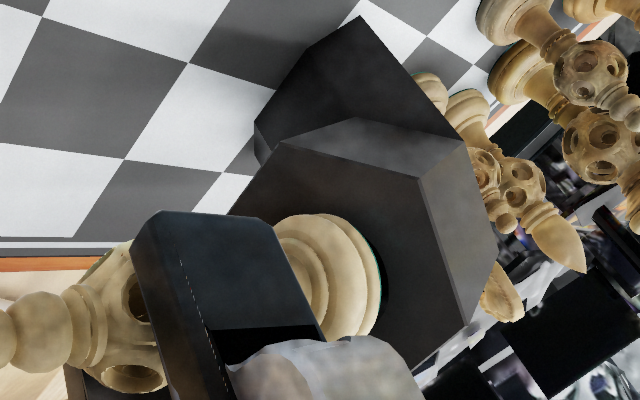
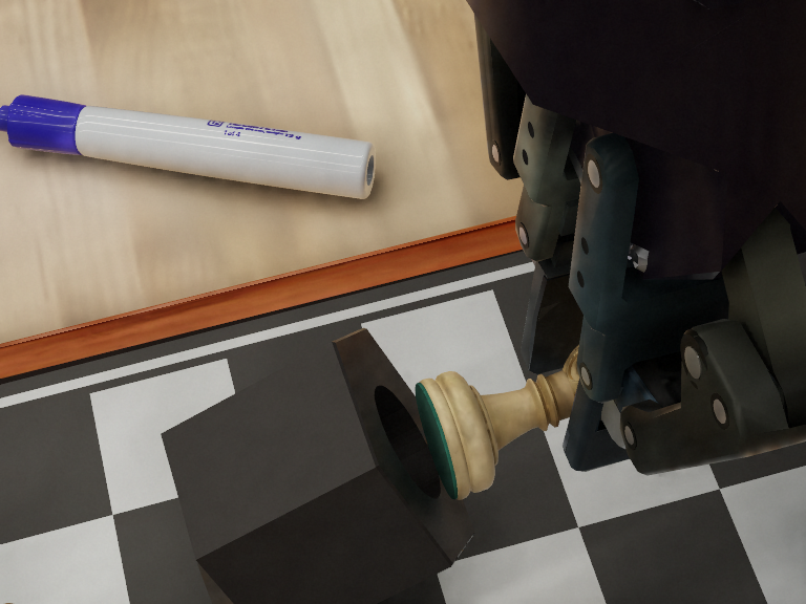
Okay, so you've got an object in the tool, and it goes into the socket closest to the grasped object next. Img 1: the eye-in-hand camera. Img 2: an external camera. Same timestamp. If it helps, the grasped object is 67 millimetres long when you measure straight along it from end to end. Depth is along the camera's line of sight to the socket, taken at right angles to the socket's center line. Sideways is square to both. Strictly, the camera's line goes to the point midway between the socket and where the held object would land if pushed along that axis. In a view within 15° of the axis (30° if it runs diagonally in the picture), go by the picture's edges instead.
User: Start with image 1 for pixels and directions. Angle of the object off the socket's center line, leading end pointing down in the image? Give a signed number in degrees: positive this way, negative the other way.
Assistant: 21
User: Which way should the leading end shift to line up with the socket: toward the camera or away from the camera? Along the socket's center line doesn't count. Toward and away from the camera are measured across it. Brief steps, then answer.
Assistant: Image 1: leading end at (329, 280), socket at (326, 277)
Image 2: leading end at (433, 442), socket at (407, 440)
Let g be the gap along the axis, d the offset away from image 1's camera, and s the offset downward in image 1
s ≈ 0.9 mm
In image 1 it looks -0.1 mm out along the axis: 0.56 g + 0.83 d - 0.01 s = -0.1
In image 2 it looks 4.8 mm out along the axis: 0.97 g + 0.12 d - 0.21 s = 4.8
Solving: g = 5.6 mm, d = -3.9 mm
Final answer: Away
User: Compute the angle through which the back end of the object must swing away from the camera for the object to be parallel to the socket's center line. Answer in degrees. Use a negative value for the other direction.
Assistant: -3
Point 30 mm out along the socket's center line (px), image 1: (253, 343)
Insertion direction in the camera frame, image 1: [0.43, -0.25, 0.87]
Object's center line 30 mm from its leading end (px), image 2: (560, 399)
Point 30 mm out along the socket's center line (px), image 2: (525, 379)
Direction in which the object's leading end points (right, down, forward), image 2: [-0.94, 0.31, -0.12]
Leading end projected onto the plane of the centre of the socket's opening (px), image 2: (411, 454)
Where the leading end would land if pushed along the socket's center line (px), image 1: (340, 270)
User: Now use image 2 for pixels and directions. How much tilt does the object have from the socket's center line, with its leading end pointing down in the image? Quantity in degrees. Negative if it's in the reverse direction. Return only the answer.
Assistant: -8
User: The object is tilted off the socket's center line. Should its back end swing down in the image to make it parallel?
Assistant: No
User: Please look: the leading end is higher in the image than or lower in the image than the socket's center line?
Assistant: Lower
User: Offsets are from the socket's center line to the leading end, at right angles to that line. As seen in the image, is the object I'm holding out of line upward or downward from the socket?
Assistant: downward
